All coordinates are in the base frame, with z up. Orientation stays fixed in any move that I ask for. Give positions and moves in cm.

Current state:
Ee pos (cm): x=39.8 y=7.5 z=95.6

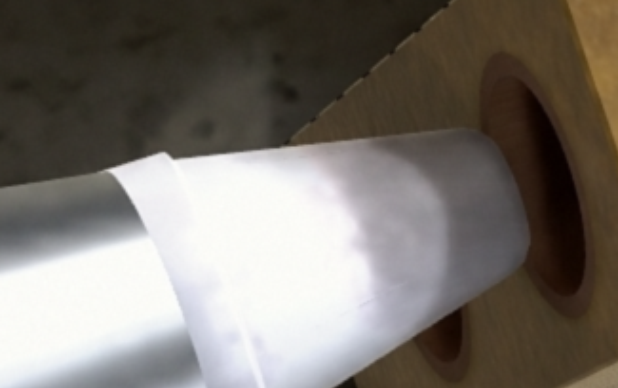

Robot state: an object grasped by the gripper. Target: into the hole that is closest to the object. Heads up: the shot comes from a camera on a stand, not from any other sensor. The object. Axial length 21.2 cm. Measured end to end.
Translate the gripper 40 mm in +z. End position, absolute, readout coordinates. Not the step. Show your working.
Now at x=39.8 y=7.5 z=95.6
Move by x=0.0 y=0.0 z=4.0
x: 39.8 + 0.0 = 39.8
y: 7.5 + 0.0 = 7.5
z: 95.6 + 4.0 = 99.6
Answer: x=39.8 y=7.5 z=99.6
